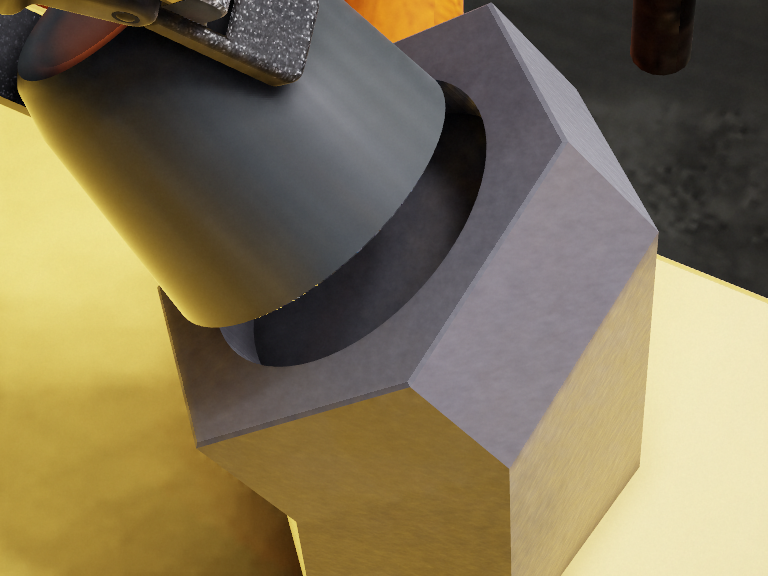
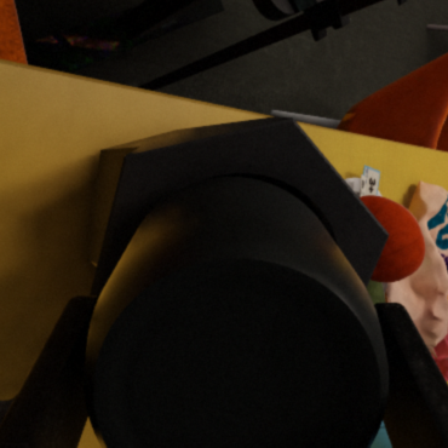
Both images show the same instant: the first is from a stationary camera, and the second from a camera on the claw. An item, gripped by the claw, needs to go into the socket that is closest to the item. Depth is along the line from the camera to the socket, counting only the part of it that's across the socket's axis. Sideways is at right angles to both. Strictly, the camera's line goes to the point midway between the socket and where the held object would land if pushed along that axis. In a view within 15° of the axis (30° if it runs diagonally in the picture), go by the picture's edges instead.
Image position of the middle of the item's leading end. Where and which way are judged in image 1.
(309, 198)
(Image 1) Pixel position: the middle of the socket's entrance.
(345, 218)
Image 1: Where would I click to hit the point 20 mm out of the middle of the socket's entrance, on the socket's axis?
(289, 169)
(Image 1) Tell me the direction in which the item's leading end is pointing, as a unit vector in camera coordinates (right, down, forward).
[0.62, 0.65, 0.45]
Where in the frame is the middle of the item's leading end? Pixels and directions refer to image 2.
(233, 280)
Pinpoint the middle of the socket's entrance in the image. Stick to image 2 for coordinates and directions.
(241, 271)
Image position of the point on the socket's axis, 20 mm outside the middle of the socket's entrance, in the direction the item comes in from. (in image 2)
(246, 295)
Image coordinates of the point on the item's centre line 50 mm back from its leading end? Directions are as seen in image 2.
(233, 345)
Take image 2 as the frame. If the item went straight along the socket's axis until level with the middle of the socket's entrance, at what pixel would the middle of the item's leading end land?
(231, 271)
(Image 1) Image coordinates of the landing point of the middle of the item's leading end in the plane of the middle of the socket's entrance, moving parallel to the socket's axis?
(333, 219)
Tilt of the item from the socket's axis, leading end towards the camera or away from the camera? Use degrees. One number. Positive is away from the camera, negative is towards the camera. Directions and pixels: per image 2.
9.2
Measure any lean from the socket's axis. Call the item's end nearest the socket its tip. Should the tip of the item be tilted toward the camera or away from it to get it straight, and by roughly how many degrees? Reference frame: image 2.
Toward the camera, 9.2°
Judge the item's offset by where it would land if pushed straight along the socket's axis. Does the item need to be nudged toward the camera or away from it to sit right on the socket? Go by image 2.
Away from it
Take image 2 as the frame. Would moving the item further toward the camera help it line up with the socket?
No
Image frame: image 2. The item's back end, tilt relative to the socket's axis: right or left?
Left
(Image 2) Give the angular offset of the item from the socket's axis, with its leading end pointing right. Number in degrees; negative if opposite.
2.6
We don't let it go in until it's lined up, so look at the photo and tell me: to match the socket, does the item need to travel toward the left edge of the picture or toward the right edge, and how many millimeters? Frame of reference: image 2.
Toward the right edge, 3.9 mm
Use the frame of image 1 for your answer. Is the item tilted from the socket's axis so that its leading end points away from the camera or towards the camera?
Towards
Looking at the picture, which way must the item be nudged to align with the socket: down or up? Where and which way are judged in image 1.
Up
